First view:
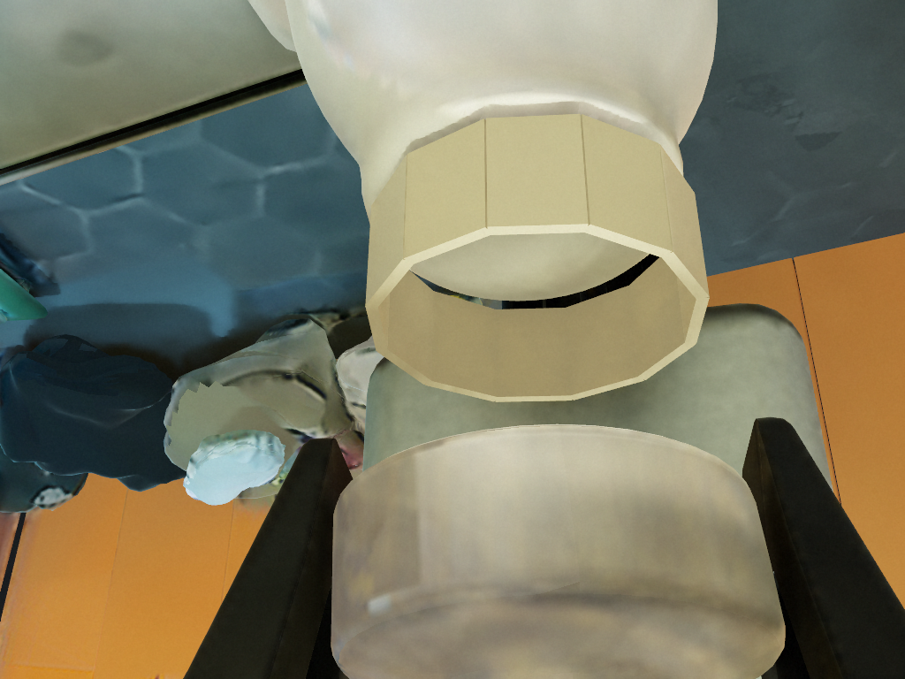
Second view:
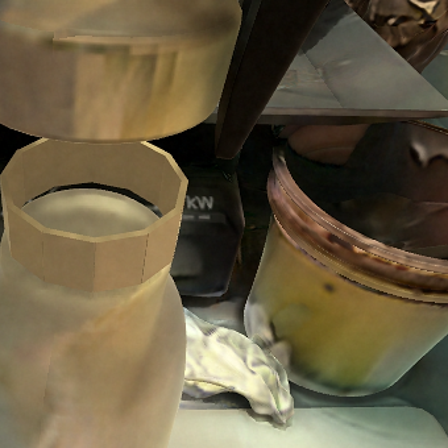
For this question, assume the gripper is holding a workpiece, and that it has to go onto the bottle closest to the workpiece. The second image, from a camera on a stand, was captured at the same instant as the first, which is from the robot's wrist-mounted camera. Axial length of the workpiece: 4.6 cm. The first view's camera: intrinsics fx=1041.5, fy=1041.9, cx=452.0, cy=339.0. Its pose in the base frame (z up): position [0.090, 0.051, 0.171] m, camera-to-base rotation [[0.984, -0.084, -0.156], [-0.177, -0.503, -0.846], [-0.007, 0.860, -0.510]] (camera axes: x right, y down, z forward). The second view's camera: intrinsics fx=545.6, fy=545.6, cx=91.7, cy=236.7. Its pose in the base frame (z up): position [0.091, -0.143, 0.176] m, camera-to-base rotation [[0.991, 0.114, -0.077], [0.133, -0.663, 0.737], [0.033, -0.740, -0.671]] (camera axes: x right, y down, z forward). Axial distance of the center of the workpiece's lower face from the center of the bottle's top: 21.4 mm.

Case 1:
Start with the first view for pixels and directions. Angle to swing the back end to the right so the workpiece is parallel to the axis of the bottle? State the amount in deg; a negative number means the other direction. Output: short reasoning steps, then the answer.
Leading end at (540, 510)
10 mm back along its center line: (543, 602)
If it were straight, that would be at (544, 603)
The difference has a component of 1.3 px to the left
At about 9.87 px/mm, that's 1.3 / 9.87 = 0.1 mm
Its back end leans asin(0.1 / 10) = 1° that way, so its leading end points to the right
Answer: 1
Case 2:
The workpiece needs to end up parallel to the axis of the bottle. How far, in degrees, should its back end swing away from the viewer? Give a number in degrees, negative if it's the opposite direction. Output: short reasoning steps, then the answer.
If it were straight, the workpiece would be seen about 69° from end-on
It's seen about 68° from end-on
Its back end leans 69 - 68 = 1° toward the viewer, so its leading end points away from the viewer
Answer: 1
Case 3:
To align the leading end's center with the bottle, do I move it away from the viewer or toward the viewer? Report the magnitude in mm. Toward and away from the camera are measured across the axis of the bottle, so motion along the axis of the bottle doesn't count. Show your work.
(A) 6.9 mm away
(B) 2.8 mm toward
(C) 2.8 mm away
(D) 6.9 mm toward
The first view: leading end at (540, 510), bottle at (535, 325)
The second view: leading end at (94, 89), bottle at (94, 178)
Let g be the gap along the axis, d the offset away from the first view's camera, and s the offset to the right in the first view
s ≈ -0.2 mm
In the first view it looks 19.7 mm out along the axis: 0.85 g + 0.52 d = 19.7
In the second view it looks 15.8 mm out along the axis: 0.81 g - 0.58 d - 0.11 s = 15.8
Solving: g = 21.5 mm, d = 2.8 mm
Answer: B
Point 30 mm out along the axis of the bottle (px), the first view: (545, 580)
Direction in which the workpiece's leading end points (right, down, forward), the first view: [0.02, -0.85, 0.53]
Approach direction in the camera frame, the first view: [0.01, -0.86, 0.51]
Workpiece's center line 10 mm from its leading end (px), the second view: (95, 33)
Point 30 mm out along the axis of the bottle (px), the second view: (100, 36)
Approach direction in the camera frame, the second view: [-0.03, 0.74, 0.67]
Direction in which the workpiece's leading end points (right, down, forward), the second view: [-0.02, 0.75, 0.66]
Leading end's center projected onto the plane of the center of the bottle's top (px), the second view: (90, 185)
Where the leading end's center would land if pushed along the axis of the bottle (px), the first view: (534, 337)
